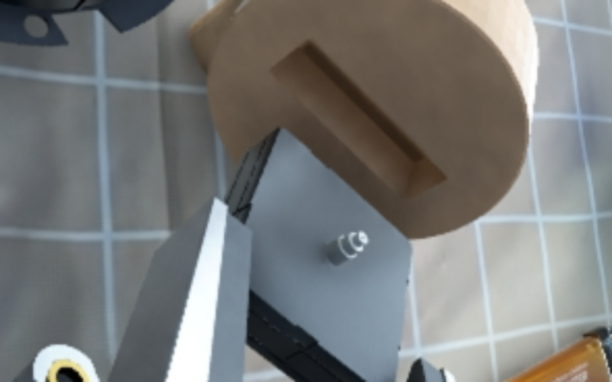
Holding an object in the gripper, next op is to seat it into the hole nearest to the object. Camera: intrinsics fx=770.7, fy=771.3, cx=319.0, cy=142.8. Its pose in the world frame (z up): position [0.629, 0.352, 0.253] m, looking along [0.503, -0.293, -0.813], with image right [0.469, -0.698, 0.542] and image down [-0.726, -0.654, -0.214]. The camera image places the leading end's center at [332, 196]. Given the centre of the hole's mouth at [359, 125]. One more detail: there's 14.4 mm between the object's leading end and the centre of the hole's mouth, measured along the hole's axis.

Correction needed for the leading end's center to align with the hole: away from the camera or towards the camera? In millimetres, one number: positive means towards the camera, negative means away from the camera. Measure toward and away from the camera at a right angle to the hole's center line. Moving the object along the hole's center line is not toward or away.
17

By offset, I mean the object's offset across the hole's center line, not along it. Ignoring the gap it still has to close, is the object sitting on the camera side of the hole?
No
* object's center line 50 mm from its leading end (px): [295, 333]

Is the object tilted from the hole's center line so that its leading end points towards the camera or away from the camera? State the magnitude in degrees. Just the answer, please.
away, 4°

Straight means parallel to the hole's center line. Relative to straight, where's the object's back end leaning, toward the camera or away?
It's leaning toward the camera.
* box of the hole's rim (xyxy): [267, 38, 448, 201]

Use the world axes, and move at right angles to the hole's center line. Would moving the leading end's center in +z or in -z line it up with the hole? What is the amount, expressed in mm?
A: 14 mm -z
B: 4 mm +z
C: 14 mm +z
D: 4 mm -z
C

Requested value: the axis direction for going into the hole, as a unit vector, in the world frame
[0.95, 0.00, -0.32]
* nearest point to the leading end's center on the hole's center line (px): [347, 156]

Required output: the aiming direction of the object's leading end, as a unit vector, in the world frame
[0.91, 0.03, -0.41]

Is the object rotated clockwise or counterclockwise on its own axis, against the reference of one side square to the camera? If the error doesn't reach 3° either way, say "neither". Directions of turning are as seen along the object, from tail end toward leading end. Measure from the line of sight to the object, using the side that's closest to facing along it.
clockwise
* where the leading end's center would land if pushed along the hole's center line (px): [344, 165]
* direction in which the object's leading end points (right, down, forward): [0.19, -0.60, 0.78]
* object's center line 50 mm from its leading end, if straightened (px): [278, 335]

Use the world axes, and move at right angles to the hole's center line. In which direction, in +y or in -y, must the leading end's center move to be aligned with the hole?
+y
